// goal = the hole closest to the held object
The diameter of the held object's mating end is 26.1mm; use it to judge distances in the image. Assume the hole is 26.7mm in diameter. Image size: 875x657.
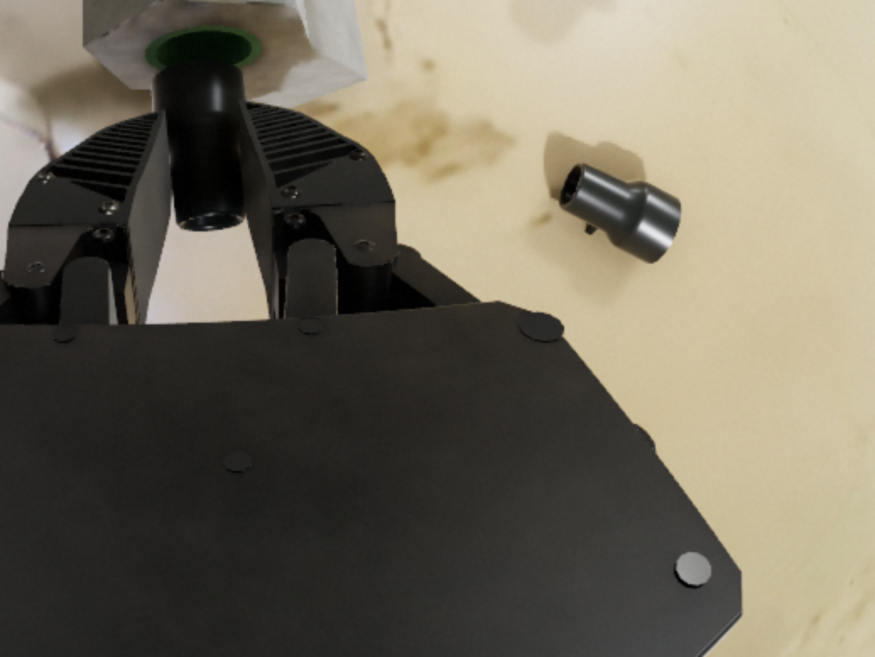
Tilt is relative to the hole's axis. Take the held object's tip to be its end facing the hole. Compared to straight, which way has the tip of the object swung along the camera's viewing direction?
Away from the camera

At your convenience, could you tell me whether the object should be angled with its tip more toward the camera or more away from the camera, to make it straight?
Toward

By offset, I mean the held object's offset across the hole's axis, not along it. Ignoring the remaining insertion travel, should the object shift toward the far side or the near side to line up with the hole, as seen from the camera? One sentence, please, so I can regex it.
It should shift toward the near side.

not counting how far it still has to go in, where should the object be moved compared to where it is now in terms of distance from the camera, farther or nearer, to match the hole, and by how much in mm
nearer, 5.9 mm

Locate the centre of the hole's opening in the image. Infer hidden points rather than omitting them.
(203, 52)

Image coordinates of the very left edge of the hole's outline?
(155, 56)

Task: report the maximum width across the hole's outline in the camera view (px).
96

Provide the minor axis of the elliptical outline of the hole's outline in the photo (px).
40

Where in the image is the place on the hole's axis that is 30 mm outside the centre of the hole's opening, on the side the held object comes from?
(211, 156)

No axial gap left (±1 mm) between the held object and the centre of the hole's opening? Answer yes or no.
No

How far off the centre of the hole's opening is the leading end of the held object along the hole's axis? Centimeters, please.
0.63 cm

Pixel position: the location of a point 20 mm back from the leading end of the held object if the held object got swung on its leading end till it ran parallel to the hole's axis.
(202, 149)

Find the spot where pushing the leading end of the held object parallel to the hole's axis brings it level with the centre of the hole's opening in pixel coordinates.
(196, 61)
